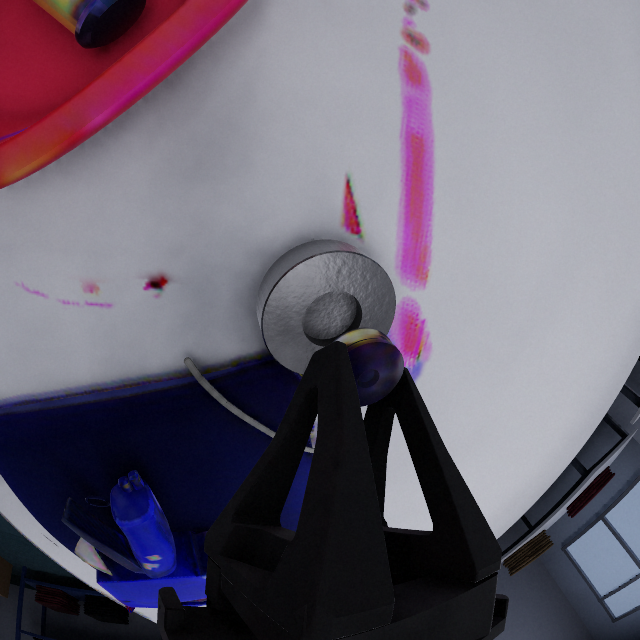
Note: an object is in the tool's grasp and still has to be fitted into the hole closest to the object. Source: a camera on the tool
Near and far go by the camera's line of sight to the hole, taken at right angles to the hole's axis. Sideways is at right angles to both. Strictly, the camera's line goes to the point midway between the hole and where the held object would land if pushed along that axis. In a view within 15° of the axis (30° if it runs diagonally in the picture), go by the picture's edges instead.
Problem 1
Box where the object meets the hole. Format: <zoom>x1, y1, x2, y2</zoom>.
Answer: <zoom>240, 270, 400, 430</zoom>
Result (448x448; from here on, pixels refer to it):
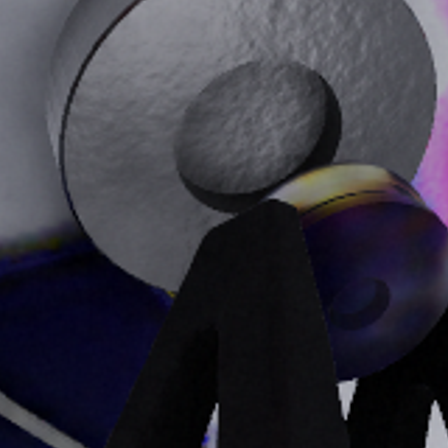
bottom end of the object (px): x=326, y=250
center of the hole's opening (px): x=260, y=140
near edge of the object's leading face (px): x=278, y=179
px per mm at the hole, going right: 6.3
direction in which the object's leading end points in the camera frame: [-0.26, -0.47, 0.84]
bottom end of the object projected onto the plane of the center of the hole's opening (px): x=249, y=132
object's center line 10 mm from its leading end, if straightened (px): x=357, y=297

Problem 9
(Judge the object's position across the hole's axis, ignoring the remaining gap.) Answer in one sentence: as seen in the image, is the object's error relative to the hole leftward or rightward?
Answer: Its error is leftward.

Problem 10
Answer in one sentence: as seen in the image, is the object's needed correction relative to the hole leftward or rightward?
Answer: Its needed correction is rightward.

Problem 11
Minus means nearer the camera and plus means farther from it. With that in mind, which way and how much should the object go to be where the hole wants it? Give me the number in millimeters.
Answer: +2.5 mm

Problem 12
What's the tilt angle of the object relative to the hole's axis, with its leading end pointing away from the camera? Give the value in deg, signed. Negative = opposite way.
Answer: 1.1

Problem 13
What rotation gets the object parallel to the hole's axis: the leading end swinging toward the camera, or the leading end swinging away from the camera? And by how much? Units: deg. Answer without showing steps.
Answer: toward, 1.1°
